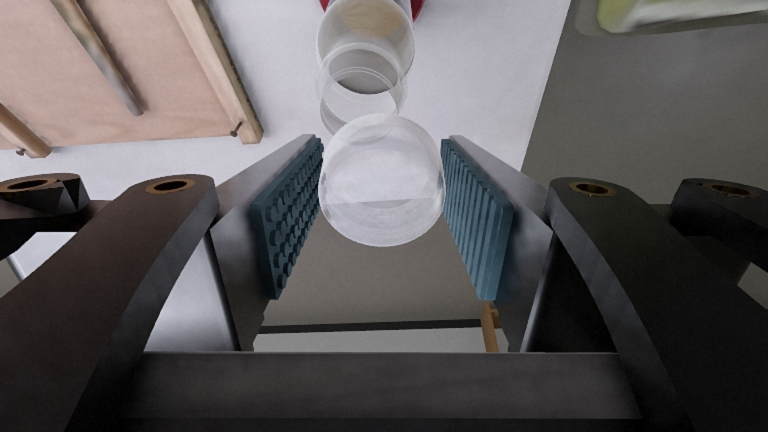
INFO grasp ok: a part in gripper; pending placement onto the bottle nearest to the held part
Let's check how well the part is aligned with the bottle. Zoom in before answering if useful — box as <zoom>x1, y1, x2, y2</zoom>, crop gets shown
<zoom>270, 30, 500, 260</zoom>
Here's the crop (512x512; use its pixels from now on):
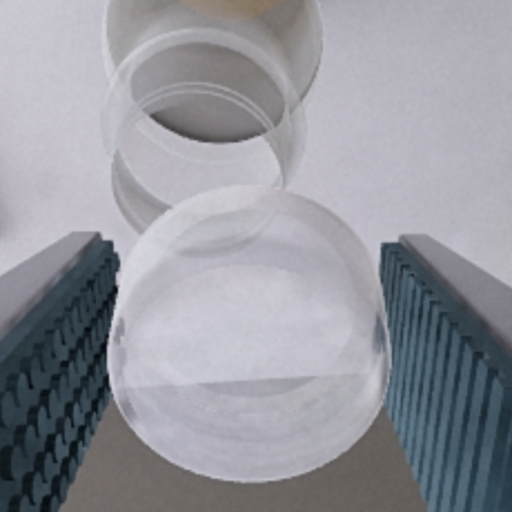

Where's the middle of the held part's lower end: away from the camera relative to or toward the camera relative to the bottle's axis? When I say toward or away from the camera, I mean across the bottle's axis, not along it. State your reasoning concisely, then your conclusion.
Leading end at (250, 312), bottle at (198, 180)
Gap along the axis ≈ 33.4 mm
Pushed straight on, it lands at (253, 196)
Its miss has a component of 11.4 px away from the camera
Scale that way ≈ 4.64 px/mm
Offset = 11.4 / 4.64 = 2.5 mm
=> Away

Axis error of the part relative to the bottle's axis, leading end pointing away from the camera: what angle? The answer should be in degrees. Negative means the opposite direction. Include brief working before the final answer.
If it were straight, the part would be seen about 42° from end-on
It's seen about 28° from end-on
Its tail end leans 42 - 28 = 14° toward the camera, so its leading end points away from the camera
=> +14

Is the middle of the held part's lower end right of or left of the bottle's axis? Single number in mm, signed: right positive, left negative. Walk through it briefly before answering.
Leading end at (250, 312), bottle at (198, 180)
Gap along the axis ≈ 33.4 mm
Pushed straight on, it lands at (253, 196)
Its miss has a component of 56.2 px right
Scale that way ≈ 5.22 px/mm
Offset = 56.2 / 5.22 = 10.8 mm
=> +10.8

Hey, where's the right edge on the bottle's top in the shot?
(286, 188)

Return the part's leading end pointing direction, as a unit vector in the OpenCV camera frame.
[0.01, -0.59, 0.80]

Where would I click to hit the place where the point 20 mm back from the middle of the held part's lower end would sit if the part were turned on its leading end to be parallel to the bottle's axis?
(248, 405)

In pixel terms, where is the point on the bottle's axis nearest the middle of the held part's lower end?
(184, 295)
